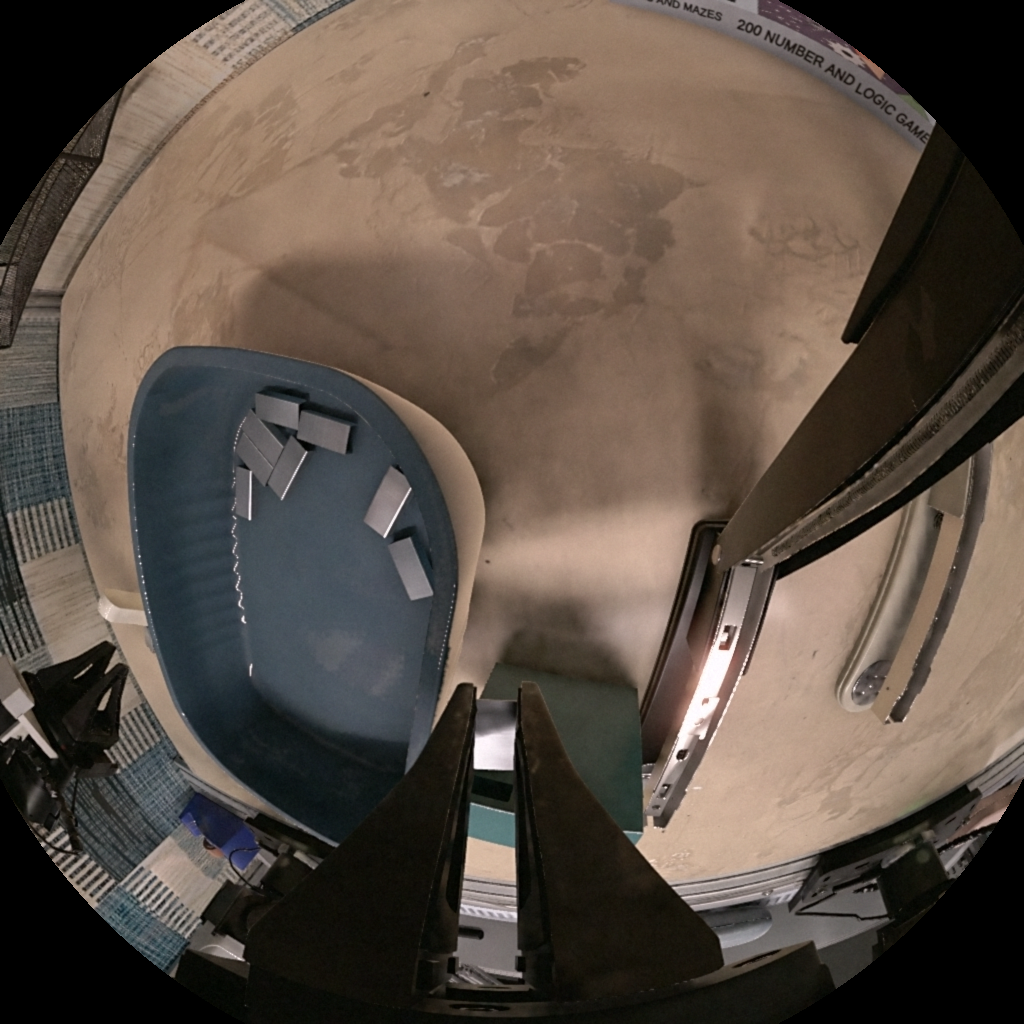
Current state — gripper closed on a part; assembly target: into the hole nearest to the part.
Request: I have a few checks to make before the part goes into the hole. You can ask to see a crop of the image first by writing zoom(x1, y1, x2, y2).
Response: zoom(410, 670, 590, 850)
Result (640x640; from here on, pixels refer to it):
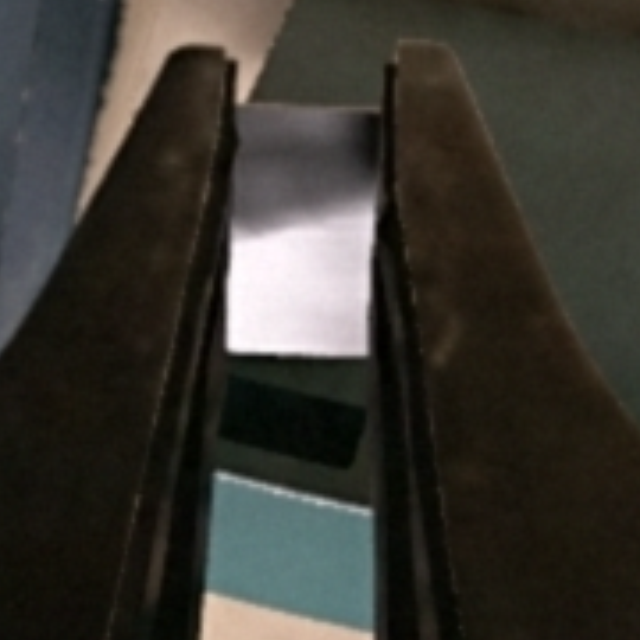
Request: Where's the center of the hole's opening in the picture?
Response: (281, 420)
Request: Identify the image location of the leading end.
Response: (302, 327)
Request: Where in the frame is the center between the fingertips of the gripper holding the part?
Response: (311, 124)
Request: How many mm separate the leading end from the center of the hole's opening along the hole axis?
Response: 14 mm
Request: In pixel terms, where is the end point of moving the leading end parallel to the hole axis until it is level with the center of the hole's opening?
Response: (289, 420)
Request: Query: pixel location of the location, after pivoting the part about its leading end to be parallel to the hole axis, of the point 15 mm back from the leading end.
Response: (319, 211)
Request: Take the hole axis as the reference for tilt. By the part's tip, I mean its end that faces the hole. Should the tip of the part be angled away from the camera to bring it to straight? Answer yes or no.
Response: yes
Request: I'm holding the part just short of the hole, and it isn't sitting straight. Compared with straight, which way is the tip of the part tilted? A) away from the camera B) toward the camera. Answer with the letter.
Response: B
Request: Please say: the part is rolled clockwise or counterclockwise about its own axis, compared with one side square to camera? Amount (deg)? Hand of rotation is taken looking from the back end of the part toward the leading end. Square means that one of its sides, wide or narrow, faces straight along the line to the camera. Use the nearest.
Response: 1 degree counterclockwise
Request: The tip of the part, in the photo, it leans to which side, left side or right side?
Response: right
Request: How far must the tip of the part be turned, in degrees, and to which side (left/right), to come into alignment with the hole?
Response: 4 degrees, left
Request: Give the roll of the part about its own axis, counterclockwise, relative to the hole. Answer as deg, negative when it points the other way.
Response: 13
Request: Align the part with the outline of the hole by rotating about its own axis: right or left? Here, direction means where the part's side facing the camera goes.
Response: left
